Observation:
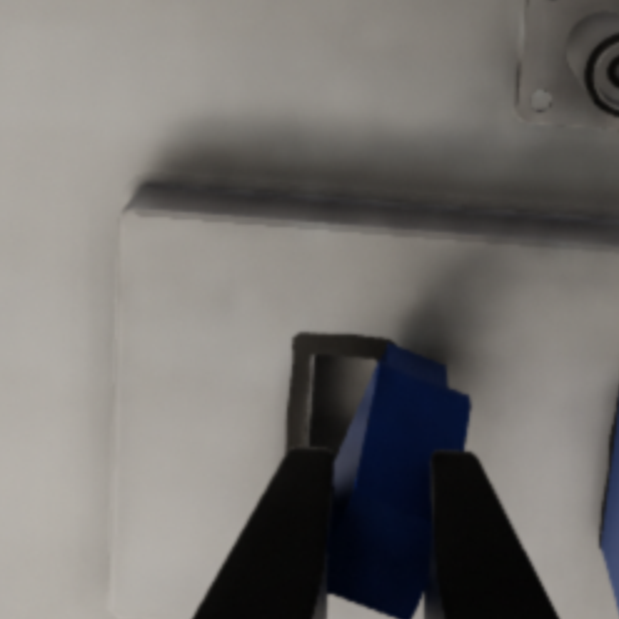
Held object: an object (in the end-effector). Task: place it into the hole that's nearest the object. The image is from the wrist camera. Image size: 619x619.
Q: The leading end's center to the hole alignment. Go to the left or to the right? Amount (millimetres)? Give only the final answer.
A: 5.0 mm left
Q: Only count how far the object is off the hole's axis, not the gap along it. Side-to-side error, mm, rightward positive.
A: 5.0 mm
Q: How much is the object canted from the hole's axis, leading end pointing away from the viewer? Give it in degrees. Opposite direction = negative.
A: 3
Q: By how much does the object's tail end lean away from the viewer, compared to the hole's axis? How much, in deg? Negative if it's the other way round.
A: -3
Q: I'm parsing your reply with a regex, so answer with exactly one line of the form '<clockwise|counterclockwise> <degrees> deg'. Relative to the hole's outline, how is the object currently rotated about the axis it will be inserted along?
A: clockwise 18 deg
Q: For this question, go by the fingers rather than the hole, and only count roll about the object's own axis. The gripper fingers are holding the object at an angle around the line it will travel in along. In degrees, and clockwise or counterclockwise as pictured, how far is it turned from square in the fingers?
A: 20 degrees, clockwise
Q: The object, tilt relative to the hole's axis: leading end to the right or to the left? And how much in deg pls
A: 0°
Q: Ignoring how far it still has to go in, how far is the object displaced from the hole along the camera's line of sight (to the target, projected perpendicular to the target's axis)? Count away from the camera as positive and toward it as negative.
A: -3.2 mm
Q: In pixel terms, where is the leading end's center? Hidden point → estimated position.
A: (384, 428)
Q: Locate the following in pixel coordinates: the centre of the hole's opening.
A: (338, 437)
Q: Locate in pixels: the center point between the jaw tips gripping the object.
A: (369, 482)
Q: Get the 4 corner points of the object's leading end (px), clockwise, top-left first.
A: (388, 342), (446, 365), (381, 511), (324, 489)
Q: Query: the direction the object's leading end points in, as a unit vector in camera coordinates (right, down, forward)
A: [0.00, -0.17, 0.99]
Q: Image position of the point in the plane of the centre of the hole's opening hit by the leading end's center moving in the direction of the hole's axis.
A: (385, 414)
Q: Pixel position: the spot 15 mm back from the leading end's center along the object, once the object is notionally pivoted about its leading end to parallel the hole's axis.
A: (381, 503)
